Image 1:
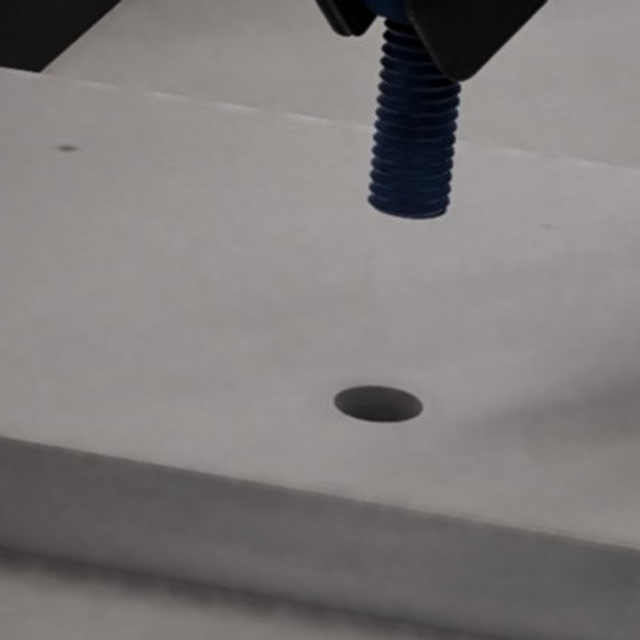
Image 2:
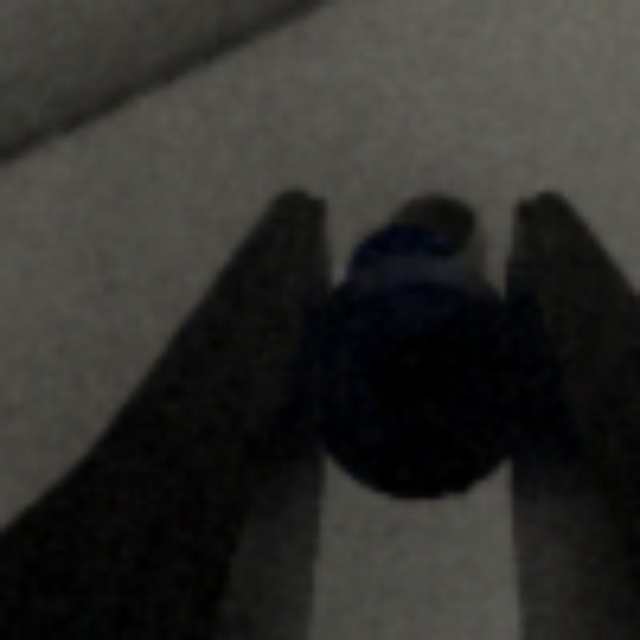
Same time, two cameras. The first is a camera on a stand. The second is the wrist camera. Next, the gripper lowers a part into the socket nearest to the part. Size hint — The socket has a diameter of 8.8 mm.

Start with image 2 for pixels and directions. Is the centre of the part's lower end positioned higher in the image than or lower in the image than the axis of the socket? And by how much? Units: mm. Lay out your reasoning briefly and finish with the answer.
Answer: Leading end at [402, 277], socket at [434, 247]
Gap along the axis ≈ 23.1 mm
Pushed straight in, it lands at [392, 220]
Its miss has a component of 27.3 px toward the top of the picture
Scale that way ≈ 11.61 px/mm
Offset = 27.3 / 11.61 = 2.4 mm
So: higher, 2.4 mm

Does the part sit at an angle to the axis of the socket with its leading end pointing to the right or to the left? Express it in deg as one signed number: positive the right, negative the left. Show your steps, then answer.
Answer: Leading end at [402, 277]
20 mm back along its center line: [412, 348]
If it were straight, that would be at [414, 345]
The difference has a component of 2.5 px to the left
At about 16.47 px/mm, that's 2.5 / 16.47 = 0.2 mm
Its back end leans asin(0.2 / 20) = 1° that way, so its leading end points to the right
So: 1

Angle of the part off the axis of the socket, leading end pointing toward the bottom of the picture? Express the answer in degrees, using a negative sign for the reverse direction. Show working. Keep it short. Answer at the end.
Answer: Leading end at [402, 277]
20 mm back along its center line: [412, 348]
If it were straight, that would be at [414, 345]
The difference has a component of 2.7 px toward the bottom of the picture
At about 16.1 px/mm, that's 2.7 / 16.1 = 0.2 mm
Its back end leans asin(0.2 / 20) = 1° that way, so its leading end points toward the top of the picture
So: -1

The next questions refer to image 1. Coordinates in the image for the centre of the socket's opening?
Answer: [378, 403]

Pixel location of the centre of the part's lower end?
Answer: [407, 206]

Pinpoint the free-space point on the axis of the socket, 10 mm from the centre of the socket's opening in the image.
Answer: [386, 312]

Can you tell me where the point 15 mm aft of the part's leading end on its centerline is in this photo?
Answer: [421, 62]

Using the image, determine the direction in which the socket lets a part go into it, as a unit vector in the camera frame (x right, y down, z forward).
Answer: [-0.09, 0.91, 0.41]

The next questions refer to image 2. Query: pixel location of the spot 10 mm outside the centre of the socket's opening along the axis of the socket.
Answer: [440, 271]

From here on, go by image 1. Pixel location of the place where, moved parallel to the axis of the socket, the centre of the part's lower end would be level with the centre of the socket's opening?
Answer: [389, 420]
